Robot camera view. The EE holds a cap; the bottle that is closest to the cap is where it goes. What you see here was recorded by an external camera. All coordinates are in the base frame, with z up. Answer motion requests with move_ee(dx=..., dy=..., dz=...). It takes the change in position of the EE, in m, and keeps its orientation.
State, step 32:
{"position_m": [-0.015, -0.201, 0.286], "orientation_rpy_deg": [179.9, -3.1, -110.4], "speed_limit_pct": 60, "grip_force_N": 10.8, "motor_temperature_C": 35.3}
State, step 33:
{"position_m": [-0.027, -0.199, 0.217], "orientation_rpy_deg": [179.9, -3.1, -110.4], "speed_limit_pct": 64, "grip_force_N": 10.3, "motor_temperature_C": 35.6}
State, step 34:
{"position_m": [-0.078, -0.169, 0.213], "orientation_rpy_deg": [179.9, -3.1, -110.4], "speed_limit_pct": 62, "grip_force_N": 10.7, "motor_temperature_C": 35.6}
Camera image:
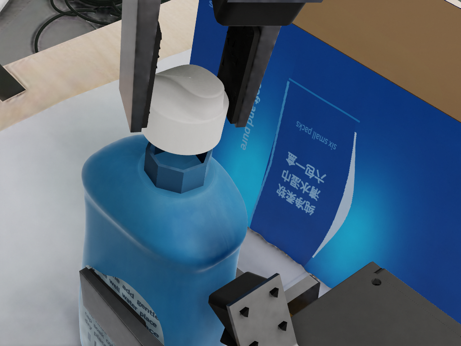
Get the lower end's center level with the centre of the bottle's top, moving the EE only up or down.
move_ee(dx=0.000, dy=0.000, dz=-0.008)
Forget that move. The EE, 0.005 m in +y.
move_ee(dx=0.000, dy=0.005, dz=0.000)
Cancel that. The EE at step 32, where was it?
[-0.015, -0.201, 0.286]
